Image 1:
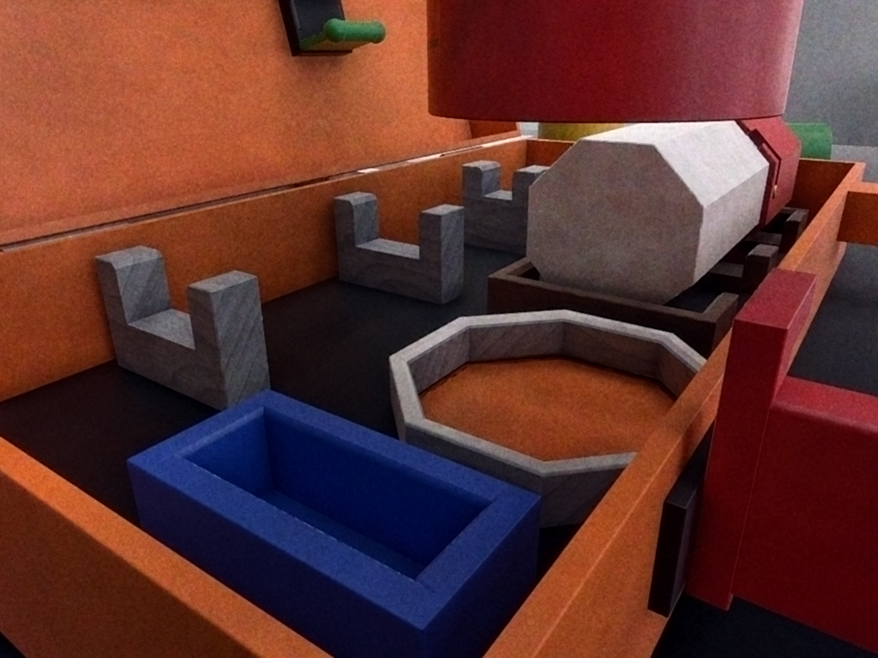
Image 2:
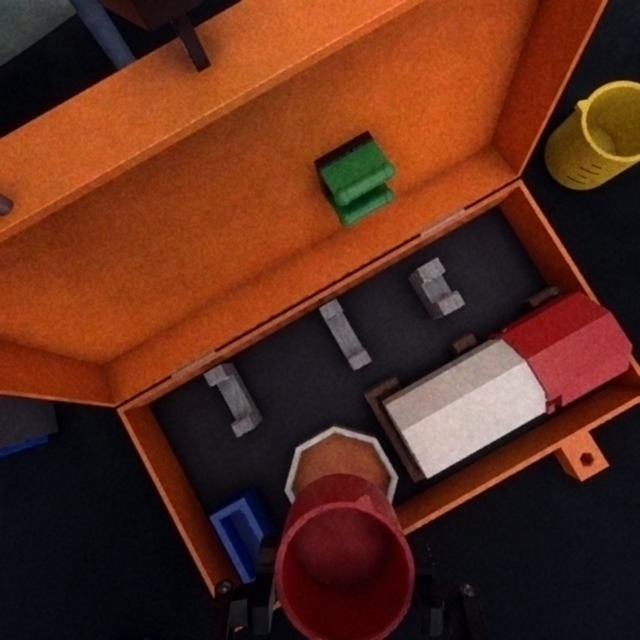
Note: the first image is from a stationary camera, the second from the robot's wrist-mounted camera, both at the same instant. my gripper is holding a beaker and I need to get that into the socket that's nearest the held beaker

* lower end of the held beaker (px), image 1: (596, 113)
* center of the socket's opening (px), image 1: (557, 371)
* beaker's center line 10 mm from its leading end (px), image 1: (601, 48)
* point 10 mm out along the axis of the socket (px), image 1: (560, 326)
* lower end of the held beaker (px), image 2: (341, 530)
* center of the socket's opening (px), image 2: (341, 484)
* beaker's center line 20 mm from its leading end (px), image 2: (342, 549)
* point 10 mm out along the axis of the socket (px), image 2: (341, 489)
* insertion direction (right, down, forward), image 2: [0.04, 0.07, 1.00]
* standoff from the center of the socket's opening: 50.8 mm
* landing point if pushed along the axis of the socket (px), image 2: (340, 494)
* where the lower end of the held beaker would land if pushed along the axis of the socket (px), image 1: (574, 384)
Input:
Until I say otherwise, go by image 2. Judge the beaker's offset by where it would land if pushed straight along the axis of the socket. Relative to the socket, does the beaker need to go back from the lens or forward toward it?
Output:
Forward toward the lens, 6.2 mm.
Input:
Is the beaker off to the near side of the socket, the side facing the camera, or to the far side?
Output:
far
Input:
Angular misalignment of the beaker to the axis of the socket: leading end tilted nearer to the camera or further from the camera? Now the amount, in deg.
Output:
2° further
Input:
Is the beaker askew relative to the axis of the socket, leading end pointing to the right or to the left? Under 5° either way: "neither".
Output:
neither
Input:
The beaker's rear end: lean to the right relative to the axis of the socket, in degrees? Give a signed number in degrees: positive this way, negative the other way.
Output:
1
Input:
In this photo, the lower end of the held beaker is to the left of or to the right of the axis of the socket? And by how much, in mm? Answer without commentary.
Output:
0.5 mm left
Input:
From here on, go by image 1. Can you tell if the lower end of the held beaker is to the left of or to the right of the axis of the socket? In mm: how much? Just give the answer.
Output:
3.5 mm right
